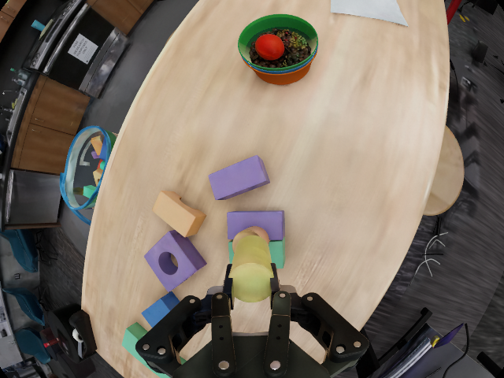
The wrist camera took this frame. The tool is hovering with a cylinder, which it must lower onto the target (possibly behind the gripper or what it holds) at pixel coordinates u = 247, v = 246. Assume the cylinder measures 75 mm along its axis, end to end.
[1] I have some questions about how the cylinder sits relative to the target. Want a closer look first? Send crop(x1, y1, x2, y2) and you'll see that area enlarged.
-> crop(190, 200, 310, 320)
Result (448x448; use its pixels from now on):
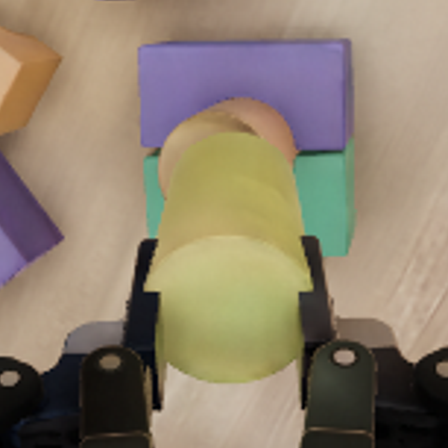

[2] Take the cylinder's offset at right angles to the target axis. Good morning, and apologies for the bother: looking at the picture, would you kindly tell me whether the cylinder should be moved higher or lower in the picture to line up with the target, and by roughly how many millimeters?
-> Higher, by 3.0 mm
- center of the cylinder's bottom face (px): [232, 190]

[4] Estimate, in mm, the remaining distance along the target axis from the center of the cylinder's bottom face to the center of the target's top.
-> Hard to tell at this size: about 4 to 30 mm. A closer look would settle it.
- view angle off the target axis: 19°
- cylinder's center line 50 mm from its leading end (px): [230, 265]
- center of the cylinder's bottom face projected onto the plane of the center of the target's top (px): [237, 185]
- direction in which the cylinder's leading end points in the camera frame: [0.01, -0.09, 1.00]
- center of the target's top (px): [215, 174]

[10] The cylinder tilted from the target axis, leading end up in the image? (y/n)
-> yes

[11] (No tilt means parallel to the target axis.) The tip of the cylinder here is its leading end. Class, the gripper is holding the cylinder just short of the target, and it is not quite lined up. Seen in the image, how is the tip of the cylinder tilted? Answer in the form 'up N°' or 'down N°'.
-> up 8°
